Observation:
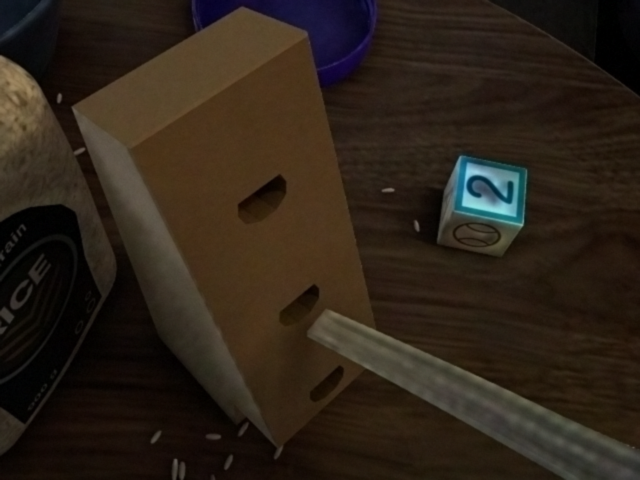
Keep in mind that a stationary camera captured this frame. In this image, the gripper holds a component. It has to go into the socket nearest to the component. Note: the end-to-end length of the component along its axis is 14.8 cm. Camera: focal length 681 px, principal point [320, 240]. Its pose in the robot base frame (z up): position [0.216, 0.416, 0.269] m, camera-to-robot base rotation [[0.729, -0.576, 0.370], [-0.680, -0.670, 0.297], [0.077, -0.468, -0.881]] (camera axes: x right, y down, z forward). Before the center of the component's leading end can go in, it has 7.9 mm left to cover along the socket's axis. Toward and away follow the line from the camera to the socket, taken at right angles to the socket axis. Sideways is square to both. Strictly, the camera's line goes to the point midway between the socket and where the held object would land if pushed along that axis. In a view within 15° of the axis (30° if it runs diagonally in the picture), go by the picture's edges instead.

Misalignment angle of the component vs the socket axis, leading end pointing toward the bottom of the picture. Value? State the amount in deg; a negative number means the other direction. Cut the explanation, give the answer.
10.5
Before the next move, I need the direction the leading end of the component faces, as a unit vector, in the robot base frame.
[-0.20, 0.91, -0.37]
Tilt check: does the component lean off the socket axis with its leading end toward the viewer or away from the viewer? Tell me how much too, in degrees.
4.5 degrees toward
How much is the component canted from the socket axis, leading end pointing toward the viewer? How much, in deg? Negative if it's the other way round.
4.5
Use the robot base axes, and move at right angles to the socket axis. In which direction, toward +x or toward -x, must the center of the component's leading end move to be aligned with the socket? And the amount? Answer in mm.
0.4 mm +x
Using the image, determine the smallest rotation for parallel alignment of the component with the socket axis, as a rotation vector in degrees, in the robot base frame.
[0, -4, -10]
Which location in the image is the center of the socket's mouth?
[300, 307]
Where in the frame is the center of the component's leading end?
[317, 323]
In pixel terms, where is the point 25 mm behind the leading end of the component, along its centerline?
[394, 360]
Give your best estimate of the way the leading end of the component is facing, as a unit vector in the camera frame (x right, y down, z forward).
[-0.79, -0.32, 0.52]
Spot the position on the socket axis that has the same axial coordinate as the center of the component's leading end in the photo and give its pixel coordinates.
[318, 322]
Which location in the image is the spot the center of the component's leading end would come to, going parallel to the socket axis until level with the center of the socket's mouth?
[299, 309]
